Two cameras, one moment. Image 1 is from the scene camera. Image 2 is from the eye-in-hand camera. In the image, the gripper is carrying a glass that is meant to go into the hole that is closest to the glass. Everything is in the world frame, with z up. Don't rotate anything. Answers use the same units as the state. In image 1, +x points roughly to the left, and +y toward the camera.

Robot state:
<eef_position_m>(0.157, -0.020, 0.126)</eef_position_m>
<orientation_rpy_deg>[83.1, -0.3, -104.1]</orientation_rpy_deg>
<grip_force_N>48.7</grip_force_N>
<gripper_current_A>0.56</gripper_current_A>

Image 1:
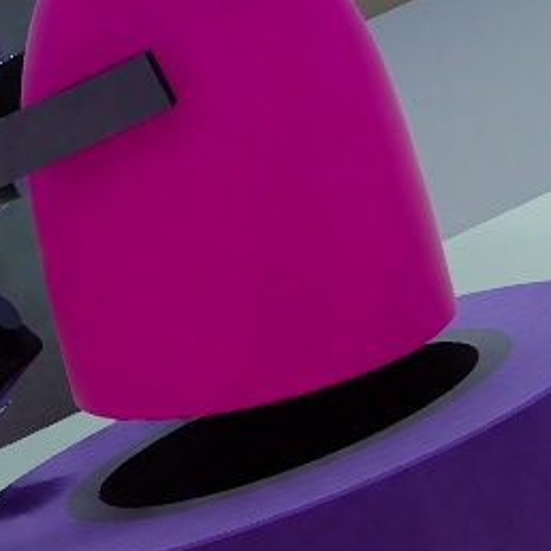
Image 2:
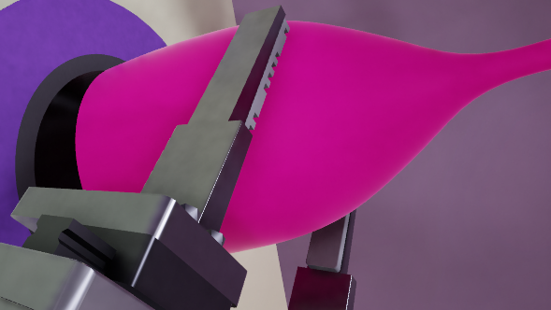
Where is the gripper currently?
(0.157, -0.020, 0.126)
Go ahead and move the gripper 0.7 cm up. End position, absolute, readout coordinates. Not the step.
(0.157, -0.020, 0.133)
